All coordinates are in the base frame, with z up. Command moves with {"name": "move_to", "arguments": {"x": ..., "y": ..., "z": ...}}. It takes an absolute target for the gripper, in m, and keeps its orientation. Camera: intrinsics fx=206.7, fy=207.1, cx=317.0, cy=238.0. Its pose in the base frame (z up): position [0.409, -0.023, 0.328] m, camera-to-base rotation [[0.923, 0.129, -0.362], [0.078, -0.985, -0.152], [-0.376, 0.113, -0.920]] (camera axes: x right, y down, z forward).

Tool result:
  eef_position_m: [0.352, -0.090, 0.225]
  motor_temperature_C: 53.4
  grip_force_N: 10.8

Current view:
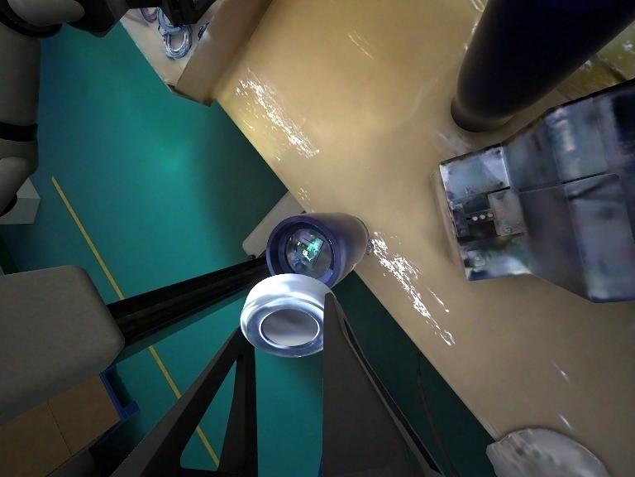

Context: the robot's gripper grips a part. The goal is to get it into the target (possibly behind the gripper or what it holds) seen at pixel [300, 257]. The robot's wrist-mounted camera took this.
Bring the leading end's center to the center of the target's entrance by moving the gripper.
{"name": "move_to", "arguments": {"x": 0.334, "y": -0.066, "z": 0.182}}
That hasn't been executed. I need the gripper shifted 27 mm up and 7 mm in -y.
{"name": "move_to", "arguments": {"x": 0.352, "y": -0.097, "z": 0.252}}
